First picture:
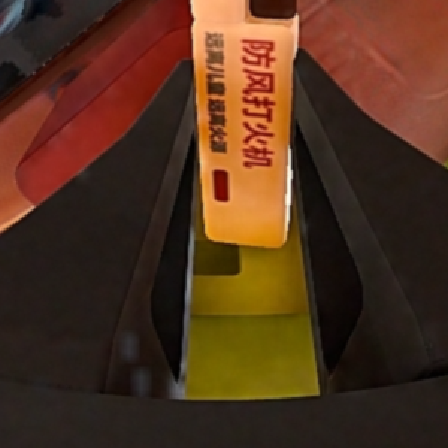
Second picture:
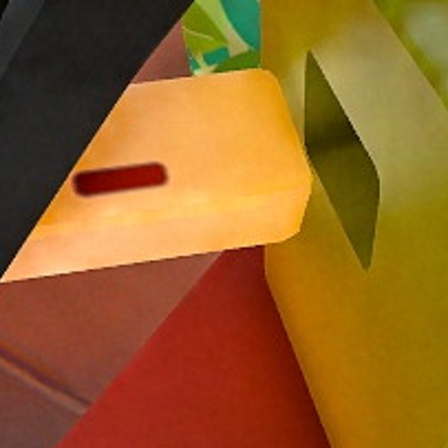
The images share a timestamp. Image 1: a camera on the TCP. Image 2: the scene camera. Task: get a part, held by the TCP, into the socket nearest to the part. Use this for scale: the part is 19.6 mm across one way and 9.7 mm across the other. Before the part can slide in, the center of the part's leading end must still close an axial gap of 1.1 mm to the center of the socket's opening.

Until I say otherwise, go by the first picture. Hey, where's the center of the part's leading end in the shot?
(247, 233)
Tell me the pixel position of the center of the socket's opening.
(193, 257)
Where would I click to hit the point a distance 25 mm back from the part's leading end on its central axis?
(246, 162)
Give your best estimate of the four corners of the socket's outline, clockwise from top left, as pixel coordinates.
(149, 239), (241, 240), (242, 275), (143, 273)
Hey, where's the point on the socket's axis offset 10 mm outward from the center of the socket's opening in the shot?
(191, 228)
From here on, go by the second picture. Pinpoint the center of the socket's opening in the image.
(337, 159)
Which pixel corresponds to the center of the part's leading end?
(290, 152)
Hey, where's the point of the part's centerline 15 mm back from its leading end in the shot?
(166, 169)
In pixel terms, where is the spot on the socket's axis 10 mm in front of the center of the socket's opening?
(241, 182)
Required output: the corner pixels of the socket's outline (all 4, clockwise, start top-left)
(306, 43), (382, 178), (368, 279), (303, 145)
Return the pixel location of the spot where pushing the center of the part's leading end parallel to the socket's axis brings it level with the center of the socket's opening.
(298, 150)
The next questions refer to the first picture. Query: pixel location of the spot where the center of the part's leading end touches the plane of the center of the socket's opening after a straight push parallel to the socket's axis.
(247, 236)
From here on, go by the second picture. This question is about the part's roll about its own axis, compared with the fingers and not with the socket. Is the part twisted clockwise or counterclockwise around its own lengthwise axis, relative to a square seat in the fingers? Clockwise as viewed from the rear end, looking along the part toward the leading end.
clockwise
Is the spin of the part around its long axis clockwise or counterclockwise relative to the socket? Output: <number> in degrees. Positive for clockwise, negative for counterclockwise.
10
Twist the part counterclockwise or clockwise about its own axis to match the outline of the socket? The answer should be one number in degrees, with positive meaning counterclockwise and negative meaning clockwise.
10
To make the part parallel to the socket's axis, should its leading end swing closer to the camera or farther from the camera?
closer
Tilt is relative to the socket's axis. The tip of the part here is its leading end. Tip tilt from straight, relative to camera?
5° away from the camera.
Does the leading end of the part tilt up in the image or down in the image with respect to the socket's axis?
down
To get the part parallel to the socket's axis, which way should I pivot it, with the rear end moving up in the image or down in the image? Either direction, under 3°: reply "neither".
down
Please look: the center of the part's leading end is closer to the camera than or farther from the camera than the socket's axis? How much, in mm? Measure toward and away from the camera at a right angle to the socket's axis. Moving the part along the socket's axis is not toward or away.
14.9 mm farther
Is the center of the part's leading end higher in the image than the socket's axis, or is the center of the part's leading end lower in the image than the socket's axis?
higher
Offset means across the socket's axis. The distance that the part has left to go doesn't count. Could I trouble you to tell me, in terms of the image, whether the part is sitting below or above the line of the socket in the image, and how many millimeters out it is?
Above, 1.9 mm
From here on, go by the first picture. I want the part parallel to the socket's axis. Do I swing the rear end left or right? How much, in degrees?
1° right
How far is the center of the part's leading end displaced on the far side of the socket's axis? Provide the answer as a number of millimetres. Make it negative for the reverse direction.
7.4
